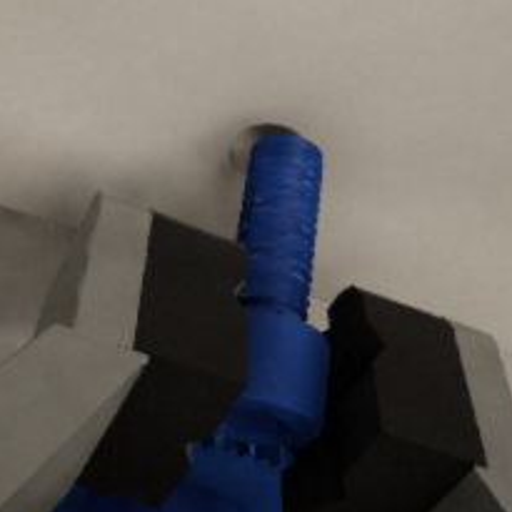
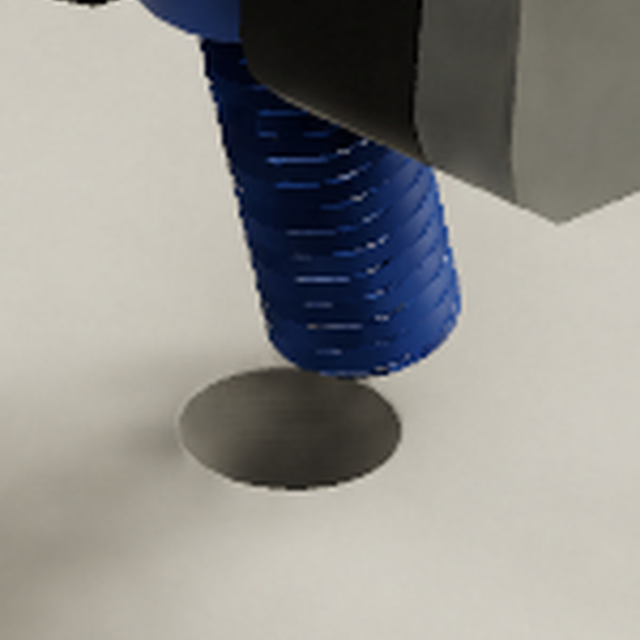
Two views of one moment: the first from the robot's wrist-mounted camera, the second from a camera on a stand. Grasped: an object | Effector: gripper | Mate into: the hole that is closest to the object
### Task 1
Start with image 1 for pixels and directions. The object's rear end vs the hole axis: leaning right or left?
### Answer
Left
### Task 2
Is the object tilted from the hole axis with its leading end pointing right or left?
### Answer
Right
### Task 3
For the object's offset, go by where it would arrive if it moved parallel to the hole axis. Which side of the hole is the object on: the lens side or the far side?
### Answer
the lens side
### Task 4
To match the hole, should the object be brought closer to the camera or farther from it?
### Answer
Farther
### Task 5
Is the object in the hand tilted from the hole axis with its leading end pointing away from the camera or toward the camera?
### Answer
Toward
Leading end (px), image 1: [287, 155]
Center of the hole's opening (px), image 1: [267, 153]
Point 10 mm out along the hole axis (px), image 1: [269, 221]
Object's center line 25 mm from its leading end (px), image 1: [256, 385]
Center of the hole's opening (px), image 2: [290, 426]
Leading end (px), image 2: [365, 319]
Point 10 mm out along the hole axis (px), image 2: [296, 221]
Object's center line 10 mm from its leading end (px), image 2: [324, 138]
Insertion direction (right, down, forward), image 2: [-0.05, 0.86, 0.51]
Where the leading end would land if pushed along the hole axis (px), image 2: [363, 393]
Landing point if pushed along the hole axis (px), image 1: [286, 132]
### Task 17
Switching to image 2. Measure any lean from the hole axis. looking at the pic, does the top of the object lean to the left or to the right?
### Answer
left
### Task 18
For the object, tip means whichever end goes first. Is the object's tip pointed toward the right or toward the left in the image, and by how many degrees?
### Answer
Toward the right, 11°
